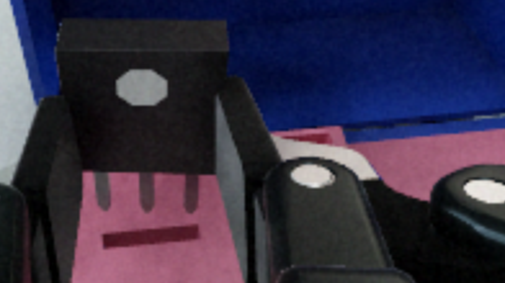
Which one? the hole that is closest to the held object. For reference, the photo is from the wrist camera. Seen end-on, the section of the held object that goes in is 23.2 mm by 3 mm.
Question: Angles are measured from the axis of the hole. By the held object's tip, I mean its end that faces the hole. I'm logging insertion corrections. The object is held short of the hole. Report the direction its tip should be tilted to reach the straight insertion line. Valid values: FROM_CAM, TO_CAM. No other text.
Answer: FROM_CAM

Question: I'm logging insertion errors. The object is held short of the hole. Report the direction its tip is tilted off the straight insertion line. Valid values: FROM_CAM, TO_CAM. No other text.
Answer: TO_CAM

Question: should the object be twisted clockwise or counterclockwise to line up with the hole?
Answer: counterclockwise

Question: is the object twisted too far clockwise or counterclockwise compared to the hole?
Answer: clockwise

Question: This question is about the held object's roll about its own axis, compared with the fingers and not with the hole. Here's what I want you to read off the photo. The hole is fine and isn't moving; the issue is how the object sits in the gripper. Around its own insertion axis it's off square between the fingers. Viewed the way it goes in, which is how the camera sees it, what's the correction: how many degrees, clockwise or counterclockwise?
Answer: 5.6 degrees counterclockwise

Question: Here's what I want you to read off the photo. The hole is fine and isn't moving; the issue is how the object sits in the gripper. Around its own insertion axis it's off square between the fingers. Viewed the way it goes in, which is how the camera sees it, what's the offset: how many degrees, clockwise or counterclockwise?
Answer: 5.6 degrees clockwise

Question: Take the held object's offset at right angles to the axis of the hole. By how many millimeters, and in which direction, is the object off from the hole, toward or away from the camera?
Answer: 1 mm away from the camera
